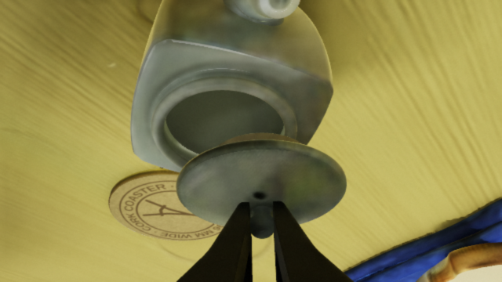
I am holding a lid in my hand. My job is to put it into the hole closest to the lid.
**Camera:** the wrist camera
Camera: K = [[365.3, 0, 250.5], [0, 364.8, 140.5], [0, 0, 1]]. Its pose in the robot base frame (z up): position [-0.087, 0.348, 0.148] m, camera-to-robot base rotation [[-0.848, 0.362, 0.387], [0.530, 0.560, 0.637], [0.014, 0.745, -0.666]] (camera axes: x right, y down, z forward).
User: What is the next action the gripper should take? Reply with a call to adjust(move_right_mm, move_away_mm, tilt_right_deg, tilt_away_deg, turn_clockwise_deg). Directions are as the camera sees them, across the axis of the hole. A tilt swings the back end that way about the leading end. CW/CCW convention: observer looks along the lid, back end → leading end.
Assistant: adjust(-11.9, -10.2, 0, -5, 0)

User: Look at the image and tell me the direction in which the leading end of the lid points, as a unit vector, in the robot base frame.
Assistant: [-0.05, -0.07, -1.00]

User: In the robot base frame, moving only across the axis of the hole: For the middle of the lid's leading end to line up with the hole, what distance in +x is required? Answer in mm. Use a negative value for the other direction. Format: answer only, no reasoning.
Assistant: 4.5

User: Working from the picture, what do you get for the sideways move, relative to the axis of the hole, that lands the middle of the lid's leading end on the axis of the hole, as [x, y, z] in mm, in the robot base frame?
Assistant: [4.5, -15.1, 0.0]

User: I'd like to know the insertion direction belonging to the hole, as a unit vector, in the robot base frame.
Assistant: [0.00, 0.00, -1.00]

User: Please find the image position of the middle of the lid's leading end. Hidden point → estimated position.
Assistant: (260, 164)

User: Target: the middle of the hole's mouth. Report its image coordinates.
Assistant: (225, 138)

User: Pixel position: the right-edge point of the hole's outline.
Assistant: (286, 138)

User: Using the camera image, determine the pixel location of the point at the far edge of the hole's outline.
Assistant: (227, 175)

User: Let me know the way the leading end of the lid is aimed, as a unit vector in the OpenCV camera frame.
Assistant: [-0.01, -0.80, 0.60]

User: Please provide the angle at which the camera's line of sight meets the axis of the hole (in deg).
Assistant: 47.9°

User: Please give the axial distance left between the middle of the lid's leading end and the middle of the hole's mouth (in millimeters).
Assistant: 2.8 mm

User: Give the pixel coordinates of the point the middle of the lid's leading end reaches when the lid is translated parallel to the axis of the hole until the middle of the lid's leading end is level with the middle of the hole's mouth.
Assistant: (259, 157)

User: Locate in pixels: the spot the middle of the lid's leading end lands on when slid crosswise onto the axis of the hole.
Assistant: (224, 144)
